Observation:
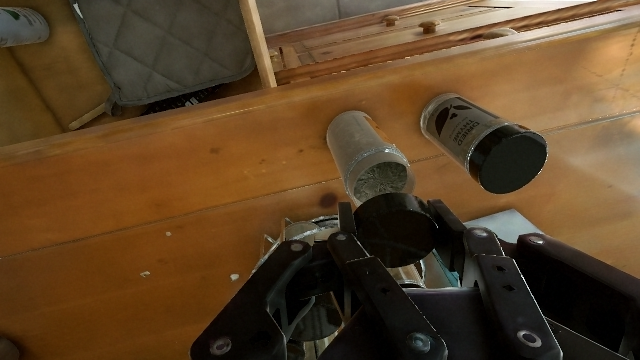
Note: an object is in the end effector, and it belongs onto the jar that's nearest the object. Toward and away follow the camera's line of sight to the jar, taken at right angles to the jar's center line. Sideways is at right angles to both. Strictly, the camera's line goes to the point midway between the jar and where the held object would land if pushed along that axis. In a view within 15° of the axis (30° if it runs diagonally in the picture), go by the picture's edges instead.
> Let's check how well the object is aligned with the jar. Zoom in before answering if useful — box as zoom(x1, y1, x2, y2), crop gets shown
zoom(330, 130, 480, 280)
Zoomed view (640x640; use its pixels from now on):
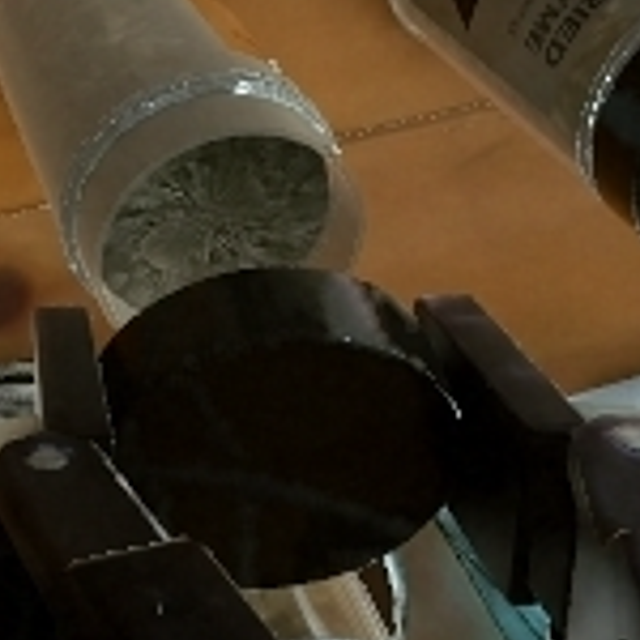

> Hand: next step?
Tilt the object's back end 10° right, pivoting on its leading end. Move the object 7 mm right and 2 mm closer to the camera. Then guide it straight on.
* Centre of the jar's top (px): (230, 252)
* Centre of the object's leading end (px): (257, 400)
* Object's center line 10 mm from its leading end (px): (272, 459)
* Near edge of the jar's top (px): (172, 148)
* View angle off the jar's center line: 38°
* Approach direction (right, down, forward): [-0.14, -0.51, 0.85]
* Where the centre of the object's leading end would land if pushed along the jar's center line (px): (195, 285)
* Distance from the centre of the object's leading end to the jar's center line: 7 mm
